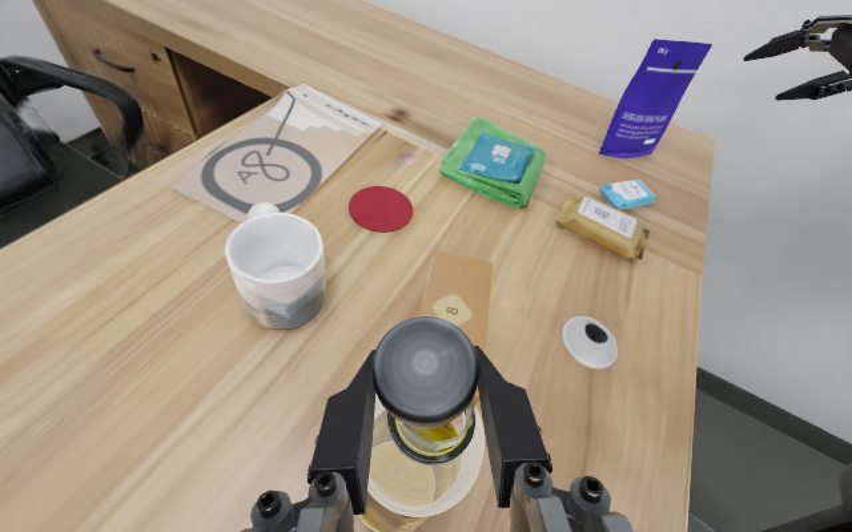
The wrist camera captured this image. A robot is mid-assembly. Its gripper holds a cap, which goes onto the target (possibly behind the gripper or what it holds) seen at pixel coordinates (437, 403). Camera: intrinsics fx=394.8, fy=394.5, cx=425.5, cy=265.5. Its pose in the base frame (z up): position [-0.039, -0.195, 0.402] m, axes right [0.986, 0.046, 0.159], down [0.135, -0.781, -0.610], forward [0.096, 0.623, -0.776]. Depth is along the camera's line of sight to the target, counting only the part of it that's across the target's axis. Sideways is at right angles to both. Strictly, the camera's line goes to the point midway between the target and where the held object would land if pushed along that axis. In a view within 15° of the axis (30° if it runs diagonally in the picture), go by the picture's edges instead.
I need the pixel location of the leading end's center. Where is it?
x=425, y=373
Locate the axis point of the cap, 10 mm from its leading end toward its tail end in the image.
x=425, y=365
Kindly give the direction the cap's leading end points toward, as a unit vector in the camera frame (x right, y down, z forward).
[0.02, 0.53, 0.85]
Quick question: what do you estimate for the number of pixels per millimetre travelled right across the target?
2.3
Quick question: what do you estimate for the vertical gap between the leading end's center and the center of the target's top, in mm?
27.3 mm
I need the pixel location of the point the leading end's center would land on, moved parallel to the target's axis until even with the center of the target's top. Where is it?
x=416, y=397
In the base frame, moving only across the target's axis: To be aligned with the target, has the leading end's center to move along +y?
No
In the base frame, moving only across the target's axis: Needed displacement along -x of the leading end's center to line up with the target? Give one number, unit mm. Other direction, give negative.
-9.6
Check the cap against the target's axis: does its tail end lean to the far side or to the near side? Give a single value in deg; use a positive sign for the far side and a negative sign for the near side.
-10.0
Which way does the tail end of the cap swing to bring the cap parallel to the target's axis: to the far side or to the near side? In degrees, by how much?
Far side, 10.0 degrees
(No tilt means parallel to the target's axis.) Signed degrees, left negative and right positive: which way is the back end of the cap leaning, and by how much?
-6.8°
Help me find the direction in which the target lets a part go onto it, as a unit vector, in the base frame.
[0.00, 0.00, -1.00]
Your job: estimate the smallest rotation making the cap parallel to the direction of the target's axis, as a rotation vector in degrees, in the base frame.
[-7, 10, 0]
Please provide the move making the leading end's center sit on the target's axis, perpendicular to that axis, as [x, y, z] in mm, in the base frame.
[9.6, -1.5, 0.0]
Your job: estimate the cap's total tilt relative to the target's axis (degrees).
12.0 degrees
